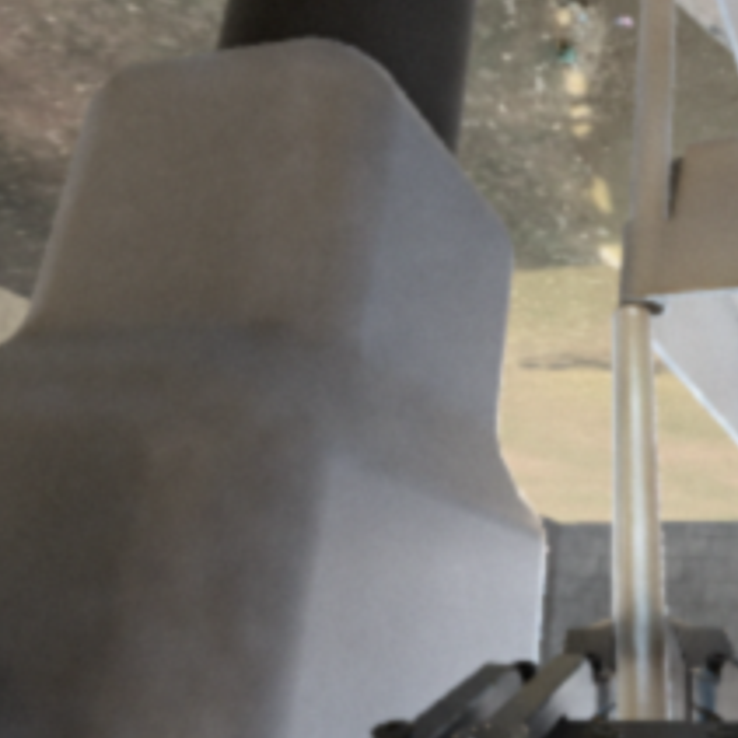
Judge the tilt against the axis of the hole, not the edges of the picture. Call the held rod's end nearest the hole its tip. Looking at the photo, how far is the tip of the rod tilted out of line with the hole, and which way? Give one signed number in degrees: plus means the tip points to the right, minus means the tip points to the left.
-4°
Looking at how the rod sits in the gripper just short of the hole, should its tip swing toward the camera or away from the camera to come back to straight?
Its tip should swing 20° toward the camera.
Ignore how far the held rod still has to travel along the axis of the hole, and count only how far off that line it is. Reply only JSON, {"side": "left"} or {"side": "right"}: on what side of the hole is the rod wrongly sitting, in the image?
{"side": "left"}
